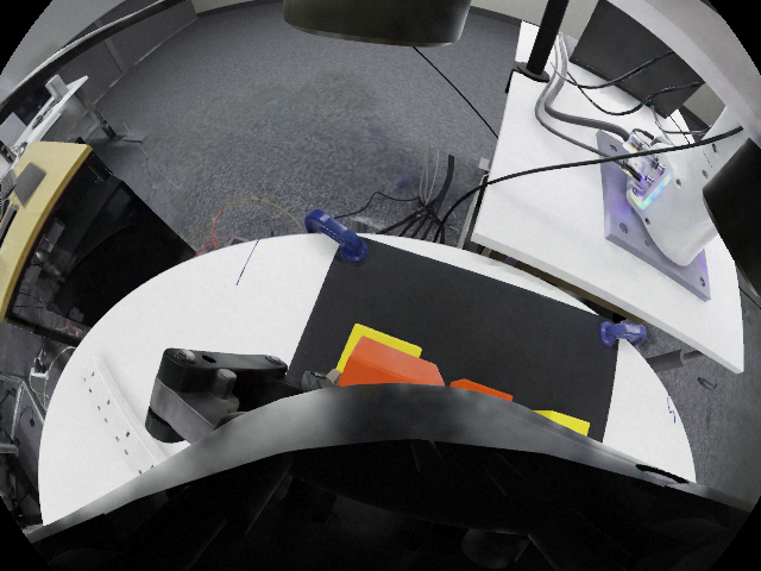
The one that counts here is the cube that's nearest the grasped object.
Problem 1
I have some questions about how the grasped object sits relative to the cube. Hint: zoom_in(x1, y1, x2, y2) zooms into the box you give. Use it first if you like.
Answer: zoom_in(280, 250, 480, 450)
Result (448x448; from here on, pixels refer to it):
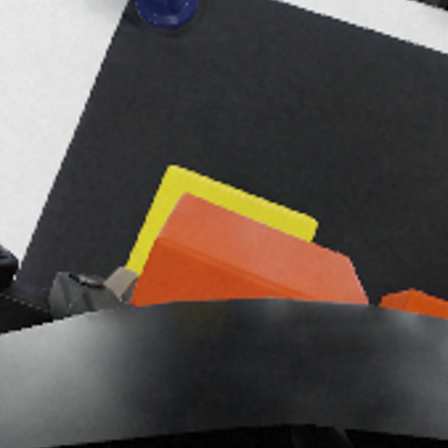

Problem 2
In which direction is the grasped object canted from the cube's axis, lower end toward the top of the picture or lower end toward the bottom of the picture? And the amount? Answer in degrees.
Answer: Unclear from this view: somewhere between 50° up and 10° up. A closer look or another angle would help.

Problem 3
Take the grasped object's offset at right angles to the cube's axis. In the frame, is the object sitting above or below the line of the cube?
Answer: Below

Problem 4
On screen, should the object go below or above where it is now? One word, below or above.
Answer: above

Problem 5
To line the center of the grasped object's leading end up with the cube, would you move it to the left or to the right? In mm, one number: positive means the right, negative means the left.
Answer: -6.0

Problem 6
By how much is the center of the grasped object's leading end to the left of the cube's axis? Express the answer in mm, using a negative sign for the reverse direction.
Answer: -6.0

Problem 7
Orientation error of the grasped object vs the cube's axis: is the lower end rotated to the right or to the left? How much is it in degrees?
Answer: Unclear from this view: somewhere between 32° left and 8° right. A closer look or another angle would help.

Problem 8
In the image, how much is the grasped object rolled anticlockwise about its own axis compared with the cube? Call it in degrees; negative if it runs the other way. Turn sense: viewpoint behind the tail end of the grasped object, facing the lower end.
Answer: -2

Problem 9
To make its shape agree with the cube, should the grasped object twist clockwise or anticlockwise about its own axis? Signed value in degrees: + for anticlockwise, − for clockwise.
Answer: 2
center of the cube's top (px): (213, 266)
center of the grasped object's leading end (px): (233, 303)
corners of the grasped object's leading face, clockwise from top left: (183, 189), (351, 256), (279, 404), (121, 342)
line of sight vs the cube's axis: 5°
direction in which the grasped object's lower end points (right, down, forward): [0.06, -0.03, 1.00]

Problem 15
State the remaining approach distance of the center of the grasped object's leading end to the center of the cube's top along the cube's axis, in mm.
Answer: Hard to tell when looking along the axis: about 3 to 24 mm. A look from the side would help.
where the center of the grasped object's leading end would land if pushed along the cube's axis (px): (233, 304)
